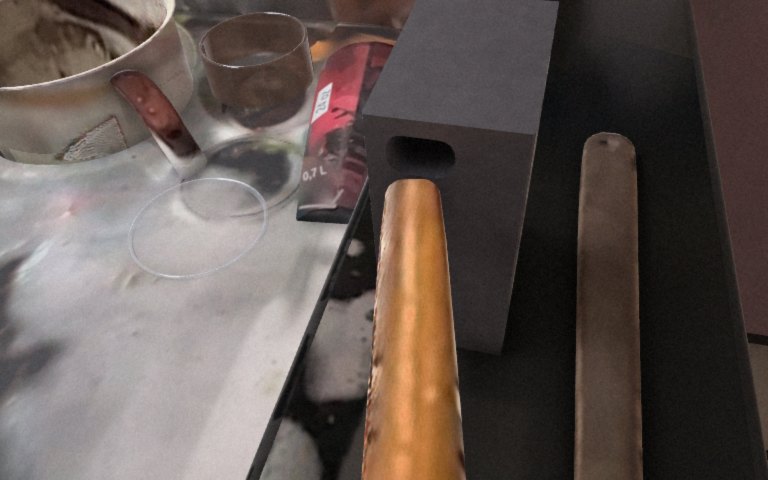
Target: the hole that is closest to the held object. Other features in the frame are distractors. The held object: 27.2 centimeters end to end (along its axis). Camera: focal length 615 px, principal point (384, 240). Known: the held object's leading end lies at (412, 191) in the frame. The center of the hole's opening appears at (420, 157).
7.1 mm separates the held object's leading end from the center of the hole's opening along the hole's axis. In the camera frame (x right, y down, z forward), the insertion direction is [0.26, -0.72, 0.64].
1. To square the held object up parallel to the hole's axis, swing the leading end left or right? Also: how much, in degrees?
Right, 14°

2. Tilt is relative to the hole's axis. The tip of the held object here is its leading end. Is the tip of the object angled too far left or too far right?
Too far left

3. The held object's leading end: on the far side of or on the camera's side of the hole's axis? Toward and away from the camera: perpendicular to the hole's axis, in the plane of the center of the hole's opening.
Far side

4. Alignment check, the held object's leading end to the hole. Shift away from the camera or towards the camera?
Towards

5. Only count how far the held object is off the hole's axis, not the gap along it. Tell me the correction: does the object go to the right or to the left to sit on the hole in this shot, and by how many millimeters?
To the left, 0.9 millimeters
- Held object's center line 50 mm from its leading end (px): (414, 432)
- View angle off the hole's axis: 42°
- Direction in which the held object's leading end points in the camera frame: [0.03, -0.77, 0.64]
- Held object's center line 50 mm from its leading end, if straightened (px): (333, 416)
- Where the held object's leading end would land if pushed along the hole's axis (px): (420, 169)
